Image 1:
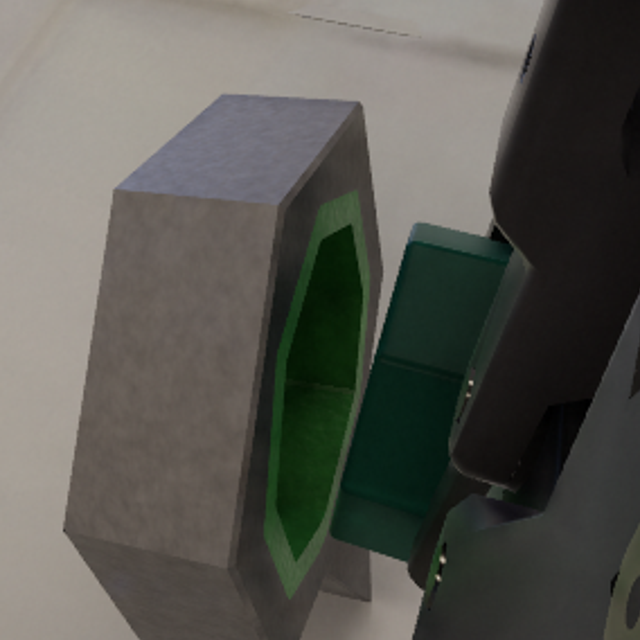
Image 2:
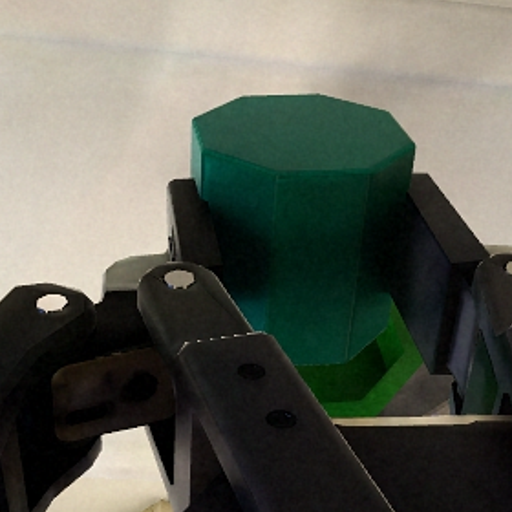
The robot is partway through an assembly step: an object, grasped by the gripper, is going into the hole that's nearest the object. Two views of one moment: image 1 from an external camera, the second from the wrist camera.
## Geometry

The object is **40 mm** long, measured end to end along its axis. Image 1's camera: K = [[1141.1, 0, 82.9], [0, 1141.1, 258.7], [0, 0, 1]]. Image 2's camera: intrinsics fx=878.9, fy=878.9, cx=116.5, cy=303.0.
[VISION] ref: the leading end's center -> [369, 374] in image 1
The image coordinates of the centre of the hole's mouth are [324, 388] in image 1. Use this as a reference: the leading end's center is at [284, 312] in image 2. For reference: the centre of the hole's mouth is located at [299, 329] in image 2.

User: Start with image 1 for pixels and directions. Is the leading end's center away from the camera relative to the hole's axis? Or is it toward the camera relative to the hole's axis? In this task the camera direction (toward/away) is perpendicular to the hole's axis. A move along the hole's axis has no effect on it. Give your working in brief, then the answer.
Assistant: Image 1: leading end at [369, 374], hole at [324, 388]
Image 2: leading end at [284, 312], hole at [299, 329]
Let g be the gap along the axis, d the offset away from image 1's camera, and s the offset downward in image 1
s ≈ -2.5 mm
In image 1 it looks 5.1 mm out along the axis: 0.98 g + 0.2 d = 5.1
In image 2 it looks -3.4 mm across the axis (right is positive): -0.7 d + 0.71 s = -3.4
Solving: g = 4.7 mm, d = 2.3 mm
Final answer: Away
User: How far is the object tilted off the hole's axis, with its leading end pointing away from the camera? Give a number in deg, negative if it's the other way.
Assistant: -9
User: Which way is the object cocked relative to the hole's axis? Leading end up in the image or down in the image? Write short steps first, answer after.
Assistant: Leading end at [369, 374]
10 mm back along its center line: [452, 397]
If it were straight, that would be at [454, 387]
The difference has a component of 10.4 px down in the image
At about 8.4 px/mm, that's 10.4 / 8.4 = 1.2 mm
Its tail end leans asin(1.2 / 10) = 7° that way, so its leading end points up in the image
Final answer: Up
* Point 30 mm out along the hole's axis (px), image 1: [591, 431]
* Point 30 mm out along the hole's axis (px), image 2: [313, 217]
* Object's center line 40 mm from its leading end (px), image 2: [300, 128]
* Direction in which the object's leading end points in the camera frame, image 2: [0.03, 0.84, 0.55]
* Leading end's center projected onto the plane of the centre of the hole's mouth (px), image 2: [282, 328]
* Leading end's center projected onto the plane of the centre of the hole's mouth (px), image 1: [331, 368]
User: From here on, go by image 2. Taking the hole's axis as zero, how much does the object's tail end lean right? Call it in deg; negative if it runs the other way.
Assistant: -1
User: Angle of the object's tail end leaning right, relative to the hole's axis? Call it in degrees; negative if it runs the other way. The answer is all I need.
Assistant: -1
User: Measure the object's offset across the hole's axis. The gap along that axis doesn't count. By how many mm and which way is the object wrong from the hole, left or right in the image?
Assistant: 3.4 mm left
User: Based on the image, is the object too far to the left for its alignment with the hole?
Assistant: Yes
